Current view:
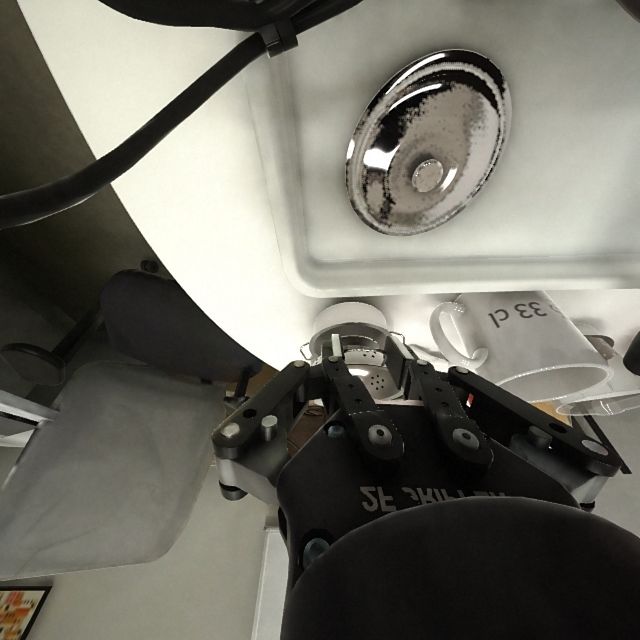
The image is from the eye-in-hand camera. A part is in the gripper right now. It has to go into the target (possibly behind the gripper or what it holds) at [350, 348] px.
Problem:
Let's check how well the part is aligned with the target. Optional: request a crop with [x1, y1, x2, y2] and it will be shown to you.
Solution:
[260, 230, 440, 410]
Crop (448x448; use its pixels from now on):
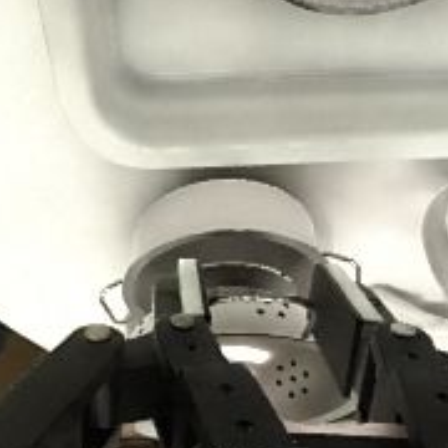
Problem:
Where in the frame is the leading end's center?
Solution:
[227, 299]
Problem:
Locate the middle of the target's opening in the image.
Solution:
[226, 295]
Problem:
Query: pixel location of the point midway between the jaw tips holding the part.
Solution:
[252, 290]
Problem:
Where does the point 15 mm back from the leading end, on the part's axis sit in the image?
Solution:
[229, 332]
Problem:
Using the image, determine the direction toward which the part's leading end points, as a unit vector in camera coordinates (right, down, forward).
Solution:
[0.04, -0.80, 0.60]
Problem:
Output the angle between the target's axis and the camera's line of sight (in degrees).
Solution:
58.7
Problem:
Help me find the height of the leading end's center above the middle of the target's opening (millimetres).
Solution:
19.2
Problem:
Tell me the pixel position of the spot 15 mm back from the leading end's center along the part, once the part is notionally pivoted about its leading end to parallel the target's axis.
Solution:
[229, 331]
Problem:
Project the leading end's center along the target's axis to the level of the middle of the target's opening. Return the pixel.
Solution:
[224, 261]
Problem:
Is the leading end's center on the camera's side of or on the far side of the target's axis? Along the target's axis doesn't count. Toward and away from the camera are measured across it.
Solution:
camera's side
